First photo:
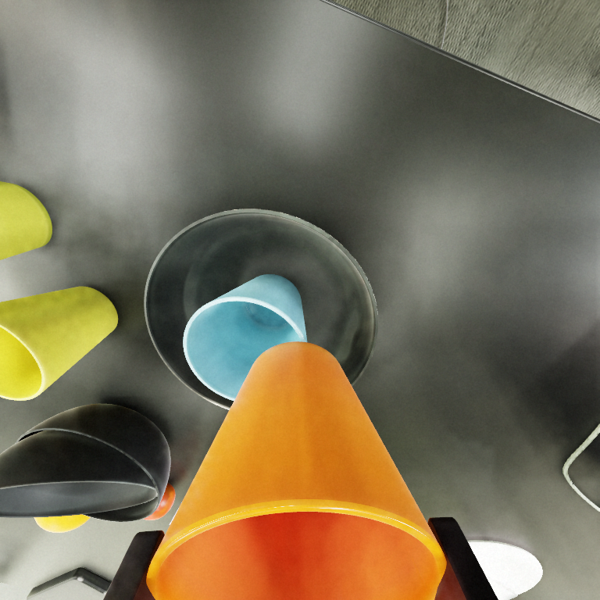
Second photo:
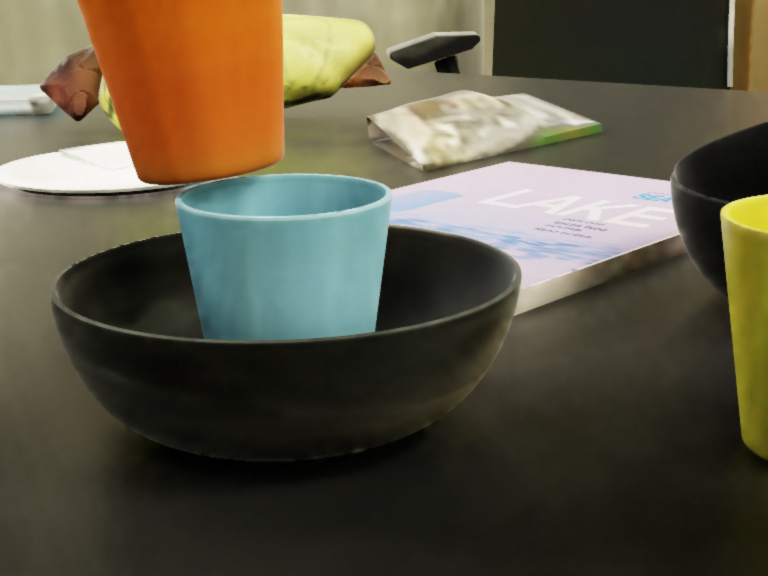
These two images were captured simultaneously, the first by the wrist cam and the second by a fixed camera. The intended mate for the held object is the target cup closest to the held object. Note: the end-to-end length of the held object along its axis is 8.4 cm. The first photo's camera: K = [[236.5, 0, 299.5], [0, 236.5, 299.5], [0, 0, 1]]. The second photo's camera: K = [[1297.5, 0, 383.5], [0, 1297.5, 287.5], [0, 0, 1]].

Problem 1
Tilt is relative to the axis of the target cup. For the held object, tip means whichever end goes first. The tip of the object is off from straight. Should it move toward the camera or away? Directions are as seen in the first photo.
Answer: toward
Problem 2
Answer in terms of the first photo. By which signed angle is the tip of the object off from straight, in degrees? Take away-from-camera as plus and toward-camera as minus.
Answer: +3°
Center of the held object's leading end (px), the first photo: [296, 379]
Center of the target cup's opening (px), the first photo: [245, 356]
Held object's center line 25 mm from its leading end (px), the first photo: [296, 414]
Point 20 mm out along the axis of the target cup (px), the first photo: [233, 379]
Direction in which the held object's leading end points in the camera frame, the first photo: [-0.02, -0.37, 0.93]
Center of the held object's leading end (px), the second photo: [212, 169]
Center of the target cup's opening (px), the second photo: [284, 193]
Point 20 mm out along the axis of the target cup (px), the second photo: [282, 138]
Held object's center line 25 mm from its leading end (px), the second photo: [200, 102]
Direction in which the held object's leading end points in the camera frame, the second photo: [0.14, 0.96, 0.26]
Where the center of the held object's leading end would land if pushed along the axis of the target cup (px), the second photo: [213, 184]
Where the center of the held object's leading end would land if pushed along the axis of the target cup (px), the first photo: [297, 373]
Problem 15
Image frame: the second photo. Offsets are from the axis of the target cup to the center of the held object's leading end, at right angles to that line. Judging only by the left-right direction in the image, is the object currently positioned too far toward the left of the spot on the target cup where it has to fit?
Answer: Yes
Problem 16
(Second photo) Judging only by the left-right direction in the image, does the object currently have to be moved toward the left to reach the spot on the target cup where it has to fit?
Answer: No
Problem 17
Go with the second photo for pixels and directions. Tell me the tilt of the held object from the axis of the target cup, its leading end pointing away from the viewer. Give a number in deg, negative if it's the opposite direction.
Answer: -1
